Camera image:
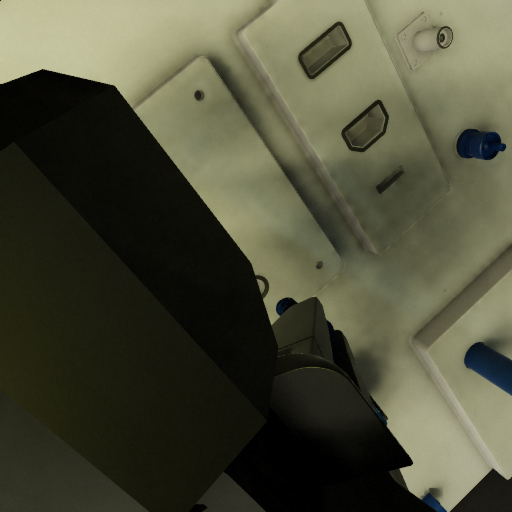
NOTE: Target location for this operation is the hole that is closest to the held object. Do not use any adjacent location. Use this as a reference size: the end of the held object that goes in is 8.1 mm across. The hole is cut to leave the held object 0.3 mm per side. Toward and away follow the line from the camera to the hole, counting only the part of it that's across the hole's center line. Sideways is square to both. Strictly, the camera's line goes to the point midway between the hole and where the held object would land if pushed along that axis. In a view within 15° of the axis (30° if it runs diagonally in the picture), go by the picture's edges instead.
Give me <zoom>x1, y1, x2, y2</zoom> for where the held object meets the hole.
<zoom>230, 240, 330, 340</zoom>
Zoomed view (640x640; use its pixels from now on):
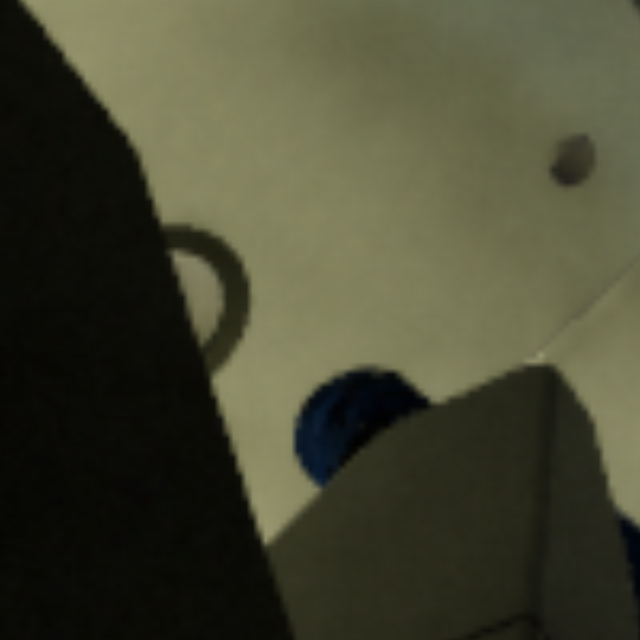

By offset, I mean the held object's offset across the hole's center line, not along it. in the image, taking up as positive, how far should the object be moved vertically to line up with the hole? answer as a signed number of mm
-3.0 mm

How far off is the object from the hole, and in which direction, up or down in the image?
3.0 mm up

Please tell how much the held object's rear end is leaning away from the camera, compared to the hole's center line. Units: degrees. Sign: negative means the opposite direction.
-6.2

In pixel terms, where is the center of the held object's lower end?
(356, 428)

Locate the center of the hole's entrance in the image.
(165, 313)

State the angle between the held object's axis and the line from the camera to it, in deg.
29.4

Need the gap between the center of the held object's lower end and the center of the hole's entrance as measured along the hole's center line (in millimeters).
28.5

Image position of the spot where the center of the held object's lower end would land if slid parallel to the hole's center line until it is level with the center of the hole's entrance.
(174, 260)
